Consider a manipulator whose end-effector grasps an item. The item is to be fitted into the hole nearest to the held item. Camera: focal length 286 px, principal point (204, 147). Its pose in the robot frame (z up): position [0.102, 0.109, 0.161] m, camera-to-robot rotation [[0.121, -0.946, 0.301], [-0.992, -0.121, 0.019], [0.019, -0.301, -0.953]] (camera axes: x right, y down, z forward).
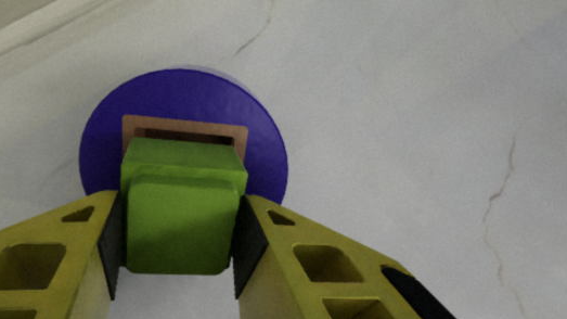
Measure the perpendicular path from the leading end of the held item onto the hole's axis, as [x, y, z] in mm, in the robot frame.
[0.2, 0.1, 0.1]
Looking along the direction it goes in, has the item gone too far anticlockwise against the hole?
No
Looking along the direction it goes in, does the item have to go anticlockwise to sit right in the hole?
Yes
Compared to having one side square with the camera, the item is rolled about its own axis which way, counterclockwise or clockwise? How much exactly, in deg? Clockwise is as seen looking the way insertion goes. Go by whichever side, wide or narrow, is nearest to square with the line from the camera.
7.8° clockwise
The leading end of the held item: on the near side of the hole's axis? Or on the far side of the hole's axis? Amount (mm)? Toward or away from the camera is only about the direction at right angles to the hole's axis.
0.2 mm to the far side
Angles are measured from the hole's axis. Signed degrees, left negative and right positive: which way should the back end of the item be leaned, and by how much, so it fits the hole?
-9.3°
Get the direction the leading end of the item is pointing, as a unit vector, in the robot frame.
[0.61, 0.16, -0.78]
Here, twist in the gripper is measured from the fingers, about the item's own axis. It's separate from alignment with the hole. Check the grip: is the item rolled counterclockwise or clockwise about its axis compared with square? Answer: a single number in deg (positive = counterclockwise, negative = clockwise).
-1.2
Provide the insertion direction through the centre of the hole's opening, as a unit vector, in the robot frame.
[0.61, 0.00, -0.79]
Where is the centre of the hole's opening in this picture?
(181, 177)
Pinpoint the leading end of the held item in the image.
(178, 186)
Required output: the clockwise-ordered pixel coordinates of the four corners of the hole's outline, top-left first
(133, 126), (235, 136), (223, 223), (133, 213)
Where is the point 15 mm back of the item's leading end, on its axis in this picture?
(180, 212)
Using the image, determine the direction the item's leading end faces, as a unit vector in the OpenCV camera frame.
[-0.10, -0.36, 0.93]
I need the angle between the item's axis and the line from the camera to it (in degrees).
28.9
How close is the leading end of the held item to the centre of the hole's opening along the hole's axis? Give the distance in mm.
6.1 mm
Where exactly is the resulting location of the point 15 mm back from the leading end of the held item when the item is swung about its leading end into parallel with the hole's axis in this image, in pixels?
(171, 212)
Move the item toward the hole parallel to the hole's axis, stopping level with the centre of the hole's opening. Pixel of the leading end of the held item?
(181, 178)
